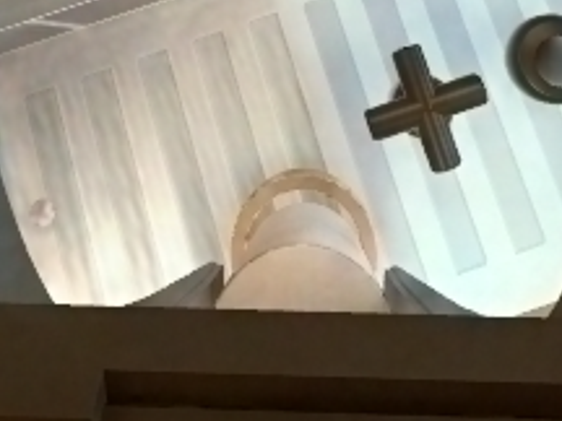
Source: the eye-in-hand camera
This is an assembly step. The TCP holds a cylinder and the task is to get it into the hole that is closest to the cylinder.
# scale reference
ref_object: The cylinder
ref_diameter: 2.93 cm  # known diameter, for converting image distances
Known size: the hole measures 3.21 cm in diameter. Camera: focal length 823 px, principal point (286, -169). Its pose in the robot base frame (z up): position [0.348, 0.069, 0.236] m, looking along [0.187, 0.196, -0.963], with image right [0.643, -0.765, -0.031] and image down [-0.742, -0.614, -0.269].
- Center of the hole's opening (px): (303, 253)
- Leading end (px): (304, 266)
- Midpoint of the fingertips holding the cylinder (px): (296, 285)
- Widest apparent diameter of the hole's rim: 130 px
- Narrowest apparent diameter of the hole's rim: 117 px
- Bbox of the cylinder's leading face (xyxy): [246, 202, 364, 334]
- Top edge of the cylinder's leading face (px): (304, 202)
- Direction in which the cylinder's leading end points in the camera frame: [0.02, 0.35, 0.94]
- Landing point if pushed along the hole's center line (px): (305, 246)
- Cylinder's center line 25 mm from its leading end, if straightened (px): (303, 294)

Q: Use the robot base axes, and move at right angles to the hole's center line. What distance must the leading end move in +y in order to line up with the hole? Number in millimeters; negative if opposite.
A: -0.6

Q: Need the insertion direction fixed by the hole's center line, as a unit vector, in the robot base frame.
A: [0.00, 0.00, -1.00]

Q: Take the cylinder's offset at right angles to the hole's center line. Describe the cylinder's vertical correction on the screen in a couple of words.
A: Move it down

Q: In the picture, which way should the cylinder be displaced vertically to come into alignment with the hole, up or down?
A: Down

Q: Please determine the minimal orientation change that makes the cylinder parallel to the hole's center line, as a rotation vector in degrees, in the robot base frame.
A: [3, -4, 0]

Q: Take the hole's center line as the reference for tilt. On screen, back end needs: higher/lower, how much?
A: Lower, 5°

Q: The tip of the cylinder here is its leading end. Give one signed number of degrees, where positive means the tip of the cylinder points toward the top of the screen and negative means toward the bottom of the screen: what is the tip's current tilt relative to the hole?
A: -5
